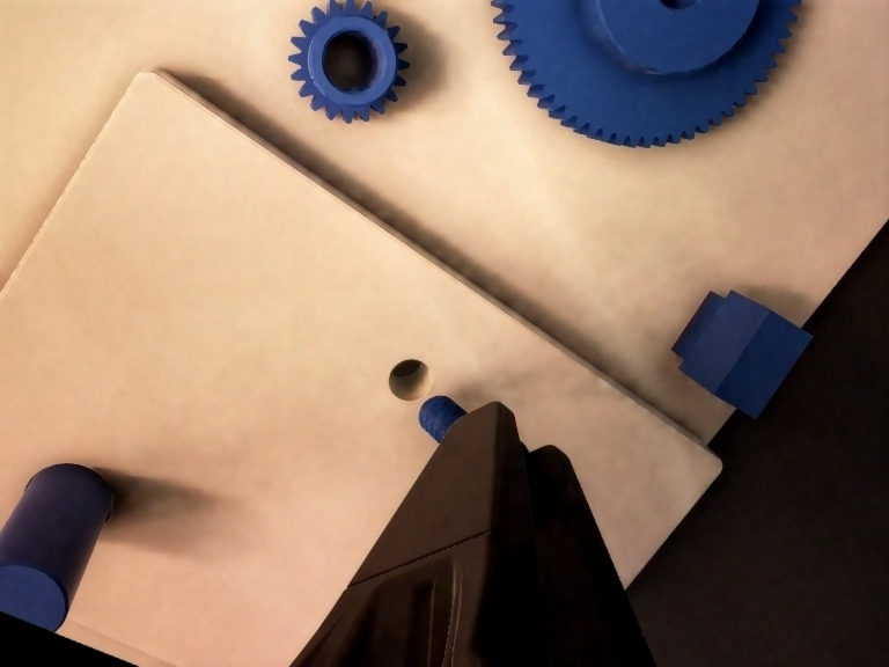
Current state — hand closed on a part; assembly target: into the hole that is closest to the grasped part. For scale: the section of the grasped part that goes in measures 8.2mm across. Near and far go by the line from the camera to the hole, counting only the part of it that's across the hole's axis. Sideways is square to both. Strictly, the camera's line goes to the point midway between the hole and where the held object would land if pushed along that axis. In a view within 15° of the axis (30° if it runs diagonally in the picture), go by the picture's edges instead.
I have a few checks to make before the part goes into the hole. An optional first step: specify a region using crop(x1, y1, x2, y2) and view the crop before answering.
crop(360, 360, 490, 490)
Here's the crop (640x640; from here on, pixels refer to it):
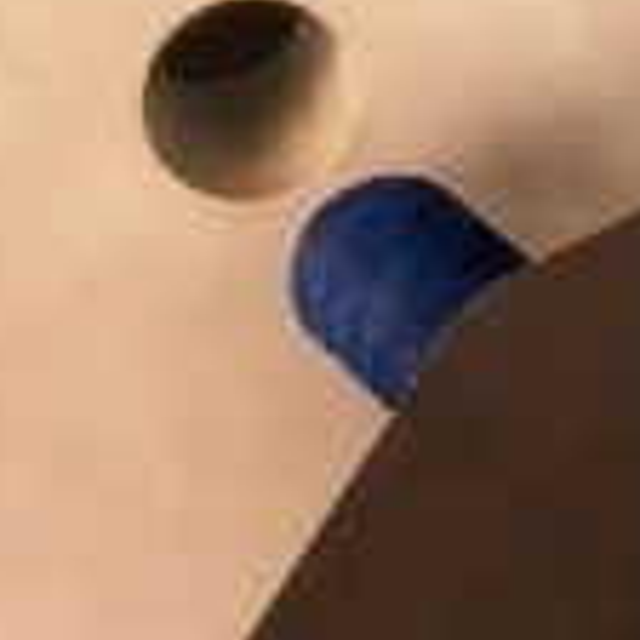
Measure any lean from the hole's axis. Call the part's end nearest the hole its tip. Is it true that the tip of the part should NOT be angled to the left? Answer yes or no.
yes
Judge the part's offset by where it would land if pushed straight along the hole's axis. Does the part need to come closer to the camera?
Yes.
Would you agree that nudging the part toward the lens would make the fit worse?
No
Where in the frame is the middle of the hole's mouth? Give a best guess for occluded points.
(251, 100)
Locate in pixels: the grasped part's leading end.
(376, 261)
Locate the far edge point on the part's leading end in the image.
(408, 342)
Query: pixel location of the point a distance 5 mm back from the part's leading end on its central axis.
(426, 306)
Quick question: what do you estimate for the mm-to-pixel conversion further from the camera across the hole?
22.0
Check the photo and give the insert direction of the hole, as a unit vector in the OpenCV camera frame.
[-0.18, -0.30, 0.94]
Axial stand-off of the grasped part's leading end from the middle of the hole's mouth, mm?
6.2 mm
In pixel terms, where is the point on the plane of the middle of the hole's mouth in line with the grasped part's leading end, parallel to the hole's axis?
(352, 204)
